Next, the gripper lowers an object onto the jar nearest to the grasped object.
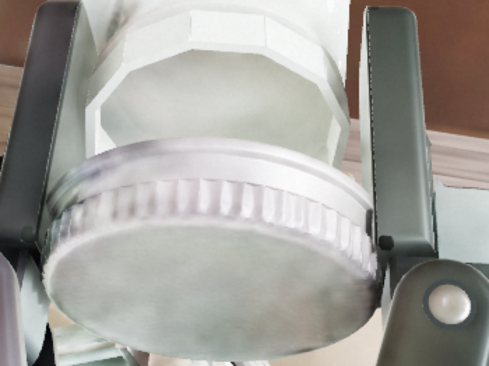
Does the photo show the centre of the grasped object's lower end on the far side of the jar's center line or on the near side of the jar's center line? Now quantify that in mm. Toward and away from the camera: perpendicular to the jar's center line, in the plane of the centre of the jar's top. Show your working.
Leading end at (213, 228), jar at (216, 143)
Gap along the axis ≈ 15.5 mm
Pushed straight on, it lands at (215, 143)
Its miss has a component of 0.4 px to the far side
Scale that way ≈ 4.87 px/mm
Offset = 0.4 / 4.87 = 0.1 mm
Answer: 0.1 mm to the far side
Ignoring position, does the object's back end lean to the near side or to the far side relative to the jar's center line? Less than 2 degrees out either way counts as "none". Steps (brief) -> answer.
If it were straight, the object would be seen about 51° from end-on
It's seen about 62° from end-on
Its back end leans 62 - 51 = 11° to the far side, so its leading end points to the near side
Answer: Far side
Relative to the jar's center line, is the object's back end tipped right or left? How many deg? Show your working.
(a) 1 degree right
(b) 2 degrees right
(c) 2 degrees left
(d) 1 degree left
Leading end at (213, 228)
10 mm back along its center line: (209, 299)
If it were straight, that would be at (211, 291)
The difference has a component of 2.2 px left
At about 8.03 px/mm, that's 2.2 / 8.03 = 0.3 mm
Its back end leans asin(0.3 / 10) = 2° that way, so its leading end points right
Answer: c
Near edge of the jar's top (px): (218, 40)
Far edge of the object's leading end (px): (212, 299)
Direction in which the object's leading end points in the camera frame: [0.05, -0.79, 0.61]
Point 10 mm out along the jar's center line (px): (214, 196)
